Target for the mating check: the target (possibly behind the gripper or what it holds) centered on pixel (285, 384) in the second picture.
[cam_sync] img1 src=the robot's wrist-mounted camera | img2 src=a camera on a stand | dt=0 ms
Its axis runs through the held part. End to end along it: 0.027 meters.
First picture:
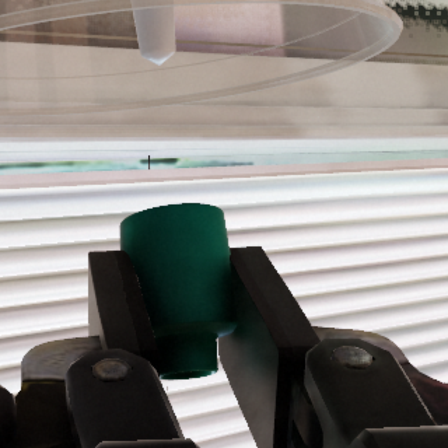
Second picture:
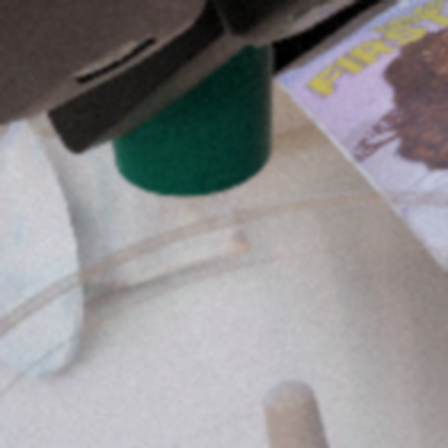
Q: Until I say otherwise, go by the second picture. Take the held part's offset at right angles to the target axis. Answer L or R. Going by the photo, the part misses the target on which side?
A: L

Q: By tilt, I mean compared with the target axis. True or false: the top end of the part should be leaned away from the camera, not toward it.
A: True

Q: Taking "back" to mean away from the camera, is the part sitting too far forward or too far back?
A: too far back

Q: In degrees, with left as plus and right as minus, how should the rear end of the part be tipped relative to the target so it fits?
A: +11°

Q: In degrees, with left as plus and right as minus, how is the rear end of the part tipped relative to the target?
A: -11°

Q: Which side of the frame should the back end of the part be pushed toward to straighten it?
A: Left
